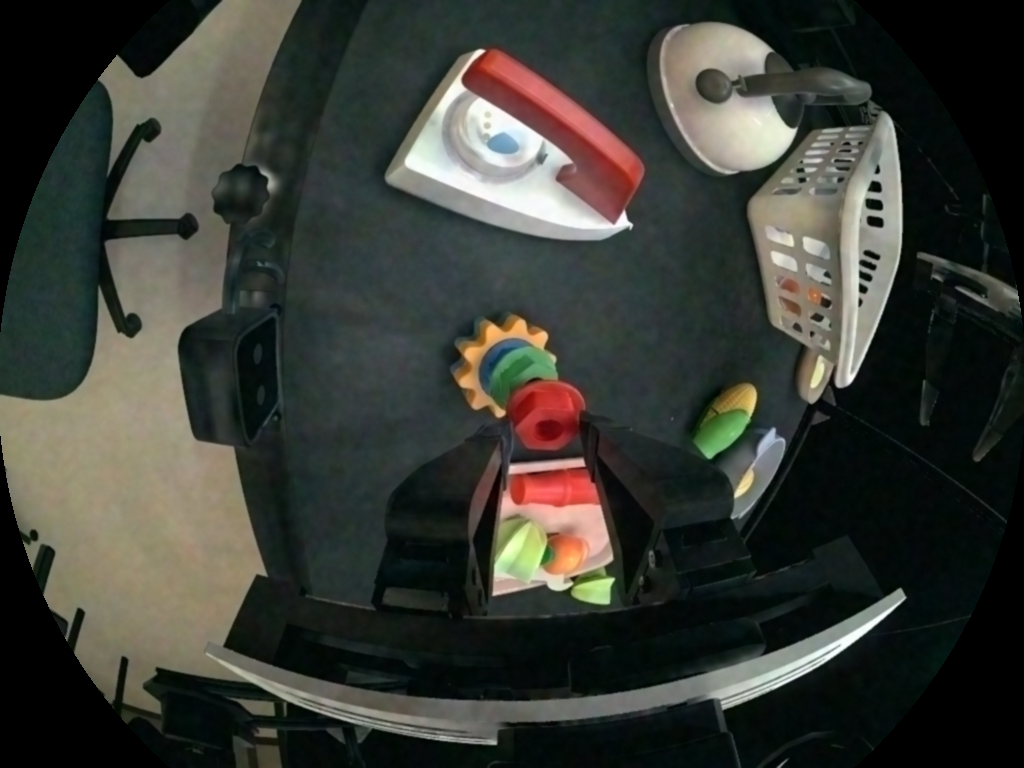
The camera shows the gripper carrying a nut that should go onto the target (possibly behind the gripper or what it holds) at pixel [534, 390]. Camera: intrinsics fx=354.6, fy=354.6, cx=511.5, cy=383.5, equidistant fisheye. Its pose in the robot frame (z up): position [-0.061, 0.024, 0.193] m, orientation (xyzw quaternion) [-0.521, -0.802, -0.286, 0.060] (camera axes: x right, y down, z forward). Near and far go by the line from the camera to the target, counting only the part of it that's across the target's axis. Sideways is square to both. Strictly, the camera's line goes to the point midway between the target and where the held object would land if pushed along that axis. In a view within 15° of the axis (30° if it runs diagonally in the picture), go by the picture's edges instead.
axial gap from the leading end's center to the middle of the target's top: 0.010 m
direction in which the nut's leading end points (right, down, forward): [-0.01, -0.63, 0.78]
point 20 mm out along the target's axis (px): [556, 411]

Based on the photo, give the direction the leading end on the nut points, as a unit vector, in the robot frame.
[-0.39, 0.22, -0.90]
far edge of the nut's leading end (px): [565, 431]
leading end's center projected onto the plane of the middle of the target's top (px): [535, 400]

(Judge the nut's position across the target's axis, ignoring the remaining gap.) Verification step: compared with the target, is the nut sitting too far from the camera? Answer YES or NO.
YES

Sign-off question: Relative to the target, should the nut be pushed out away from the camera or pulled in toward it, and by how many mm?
In toward the camera, 4 mm

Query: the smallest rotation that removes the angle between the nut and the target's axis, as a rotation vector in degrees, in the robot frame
[-13, -23, 0]

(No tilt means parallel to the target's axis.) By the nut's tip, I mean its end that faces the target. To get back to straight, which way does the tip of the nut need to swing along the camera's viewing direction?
Toward the camera

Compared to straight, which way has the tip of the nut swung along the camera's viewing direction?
Away from the camera
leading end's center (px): [545, 409]
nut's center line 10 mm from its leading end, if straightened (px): [556, 420]

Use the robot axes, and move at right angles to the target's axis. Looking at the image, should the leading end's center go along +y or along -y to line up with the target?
-y

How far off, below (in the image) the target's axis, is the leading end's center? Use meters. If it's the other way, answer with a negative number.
0.003

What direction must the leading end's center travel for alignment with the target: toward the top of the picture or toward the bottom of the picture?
up
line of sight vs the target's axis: 37°

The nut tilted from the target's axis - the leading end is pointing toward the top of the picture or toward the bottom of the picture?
up
